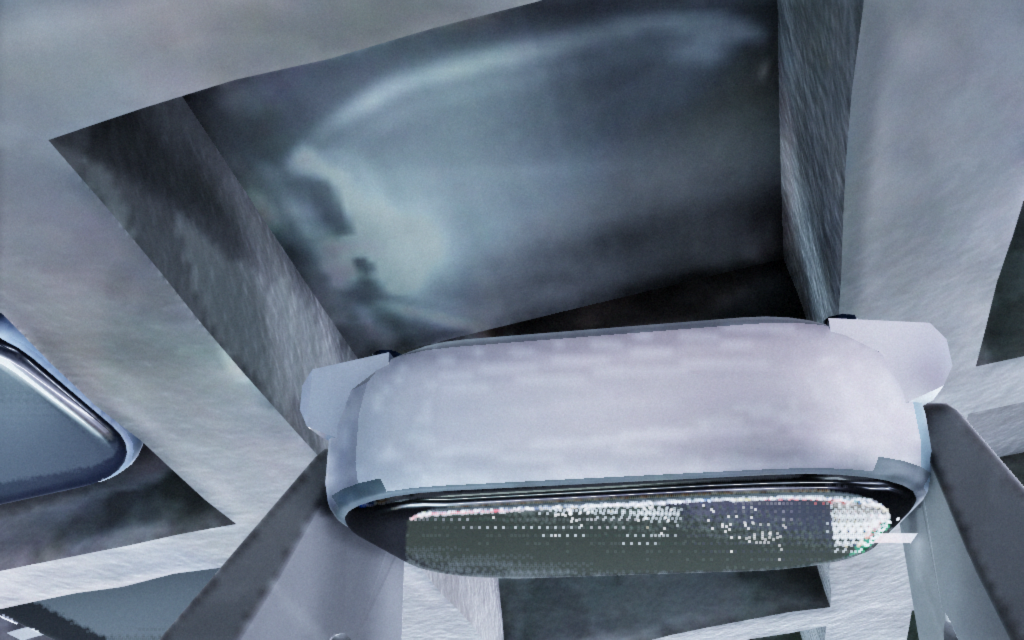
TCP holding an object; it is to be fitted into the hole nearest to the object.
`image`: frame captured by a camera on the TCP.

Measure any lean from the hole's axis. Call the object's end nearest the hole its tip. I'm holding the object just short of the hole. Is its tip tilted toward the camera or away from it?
Toward the camera.
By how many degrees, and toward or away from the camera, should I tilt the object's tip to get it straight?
14 degrees, away from the camera.
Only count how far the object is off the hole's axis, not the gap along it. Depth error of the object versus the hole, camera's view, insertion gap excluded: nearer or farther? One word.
farther
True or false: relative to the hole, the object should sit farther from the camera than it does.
False
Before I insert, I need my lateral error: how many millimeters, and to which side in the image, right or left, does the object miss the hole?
7 mm, right
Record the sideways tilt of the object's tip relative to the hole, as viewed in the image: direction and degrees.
Right, 7°
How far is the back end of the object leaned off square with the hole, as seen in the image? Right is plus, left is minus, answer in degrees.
-7°
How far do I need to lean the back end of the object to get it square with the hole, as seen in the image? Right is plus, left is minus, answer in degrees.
7°
